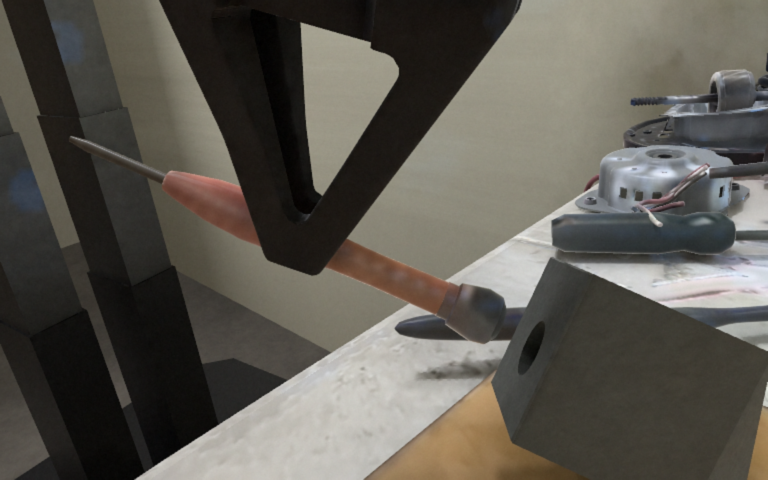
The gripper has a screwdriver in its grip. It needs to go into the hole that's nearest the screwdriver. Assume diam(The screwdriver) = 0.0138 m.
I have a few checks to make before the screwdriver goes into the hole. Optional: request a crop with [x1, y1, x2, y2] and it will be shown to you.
[290, 150, 620, 480]
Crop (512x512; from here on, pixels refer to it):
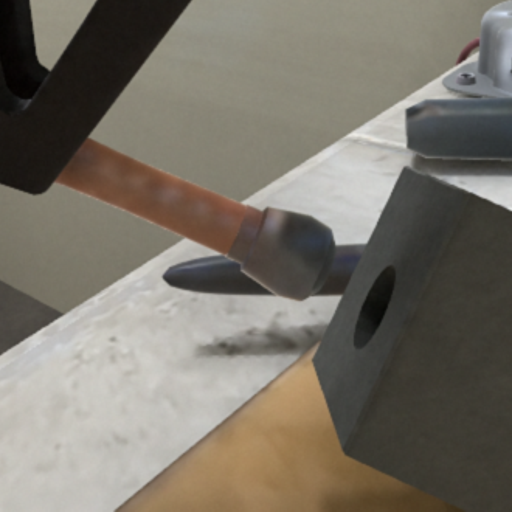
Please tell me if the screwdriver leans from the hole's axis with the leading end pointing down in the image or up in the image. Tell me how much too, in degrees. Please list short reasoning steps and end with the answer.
Leading end at (325, 269)
30 mm back along its center line: (153, 195)
If it were straight, that would be at (154, 191)
The difference has a component of 3.5 px down in the image
At about 6.19 px/mm, that's 3.5 / 6.19 = 0.6 mm
Its tail end leans asin(0.6 / 30) = 1° that way, so its leading end points up in the image
Final answer: up, 1°
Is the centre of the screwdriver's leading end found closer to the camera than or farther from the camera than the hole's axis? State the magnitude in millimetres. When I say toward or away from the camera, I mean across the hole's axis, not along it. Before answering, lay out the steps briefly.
Leading end at (325, 269), hole at (374, 307)
Gap along the axis ≈ 9.3 mm
Pushed straight in, it lands at (379, 293)
Its miss has a component of 0.5 px farther from the camera
Scale that way ≈ 1.64 px/mm
Offset = 0.5 / 1.64 = 0.3 mm
Final answer: farther, 0.3 mm
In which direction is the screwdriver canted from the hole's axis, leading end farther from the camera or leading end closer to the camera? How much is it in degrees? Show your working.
If it were straight, the screwdriver would be seen about 79° from end-on
It's seen about 79° from end-on
Its tail end leans 79 - 79 = 0°
Final answer: 0°
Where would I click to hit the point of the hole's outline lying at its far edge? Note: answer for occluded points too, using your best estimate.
(363, 302)
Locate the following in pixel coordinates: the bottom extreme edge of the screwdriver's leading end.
(311, 303)
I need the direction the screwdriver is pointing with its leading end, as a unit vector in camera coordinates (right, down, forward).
[0.92, 0.39, -0.05]
